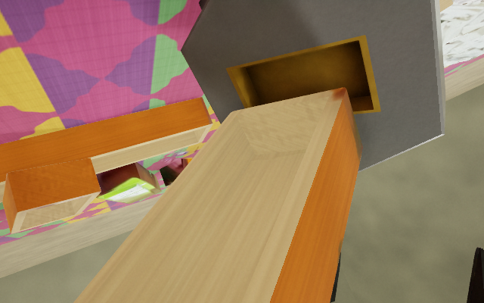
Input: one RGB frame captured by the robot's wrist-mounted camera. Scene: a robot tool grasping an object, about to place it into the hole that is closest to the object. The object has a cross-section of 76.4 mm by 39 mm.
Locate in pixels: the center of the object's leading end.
(293, 127)
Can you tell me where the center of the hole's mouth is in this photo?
(297, 88)
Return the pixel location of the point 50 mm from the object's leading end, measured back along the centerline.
(265, 180)
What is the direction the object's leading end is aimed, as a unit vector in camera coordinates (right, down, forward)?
[0.40, -0.60, 0.69]
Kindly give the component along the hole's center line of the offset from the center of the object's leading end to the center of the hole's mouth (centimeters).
0.75 cm
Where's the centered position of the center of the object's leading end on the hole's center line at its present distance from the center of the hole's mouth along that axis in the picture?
(293, 95)
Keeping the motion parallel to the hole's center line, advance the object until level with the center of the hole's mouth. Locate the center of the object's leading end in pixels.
(297, 120)
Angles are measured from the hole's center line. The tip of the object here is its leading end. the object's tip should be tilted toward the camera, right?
yes
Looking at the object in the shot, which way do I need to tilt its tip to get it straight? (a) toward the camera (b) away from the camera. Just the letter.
a
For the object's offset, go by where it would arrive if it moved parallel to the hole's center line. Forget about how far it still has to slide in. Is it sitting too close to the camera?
No
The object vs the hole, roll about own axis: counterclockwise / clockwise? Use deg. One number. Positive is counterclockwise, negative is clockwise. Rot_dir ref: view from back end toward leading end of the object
2
